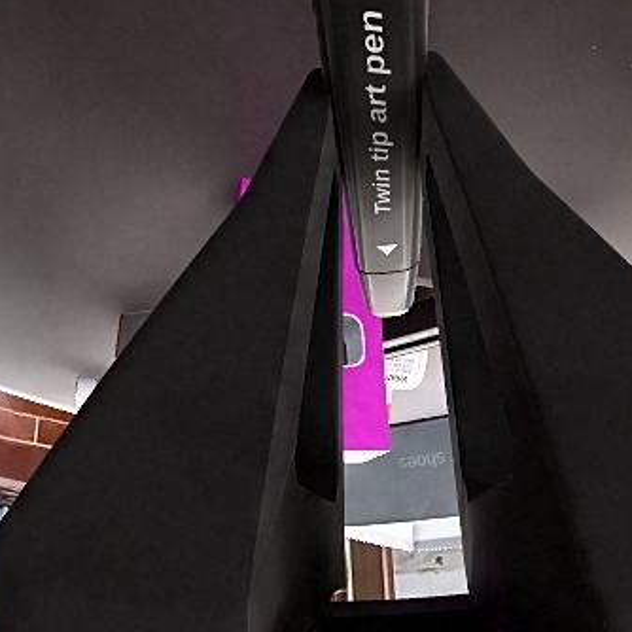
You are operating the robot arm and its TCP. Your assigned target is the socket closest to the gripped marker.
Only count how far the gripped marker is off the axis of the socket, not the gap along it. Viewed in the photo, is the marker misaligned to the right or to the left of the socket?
Right
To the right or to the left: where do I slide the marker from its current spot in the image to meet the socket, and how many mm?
To the left, 4.5 mm
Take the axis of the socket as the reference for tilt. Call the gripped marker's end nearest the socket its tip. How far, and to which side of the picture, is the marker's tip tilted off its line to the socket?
21.4° to the right
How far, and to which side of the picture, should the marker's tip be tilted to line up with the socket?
21.4° to the left
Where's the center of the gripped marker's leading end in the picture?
[388, 298]
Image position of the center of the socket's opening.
[336, 339]
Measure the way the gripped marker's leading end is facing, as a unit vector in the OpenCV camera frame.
[0.04, 0.55, 0.83]
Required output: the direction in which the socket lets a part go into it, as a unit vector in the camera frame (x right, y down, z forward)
[-0.32, 0.53, 0.78]
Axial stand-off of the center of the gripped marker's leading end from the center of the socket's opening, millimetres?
33.7 mm
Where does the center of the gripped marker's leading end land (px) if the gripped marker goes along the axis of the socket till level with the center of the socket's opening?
[350, 340]
